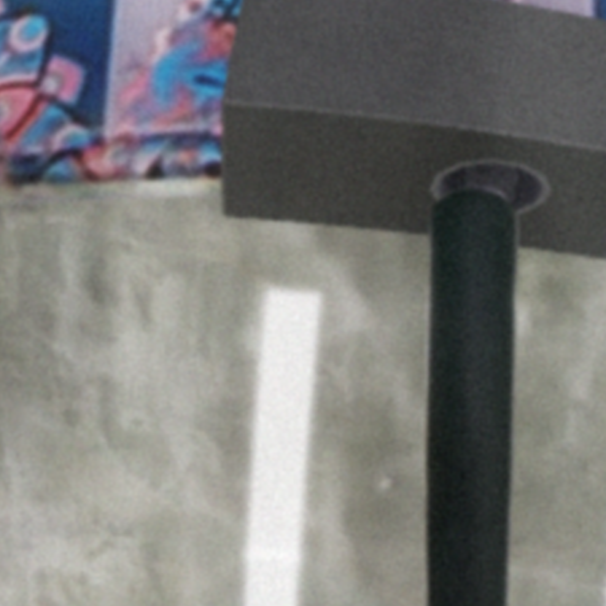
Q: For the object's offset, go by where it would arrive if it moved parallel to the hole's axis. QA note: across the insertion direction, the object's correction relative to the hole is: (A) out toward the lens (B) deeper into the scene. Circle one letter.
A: B

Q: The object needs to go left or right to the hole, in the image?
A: Right
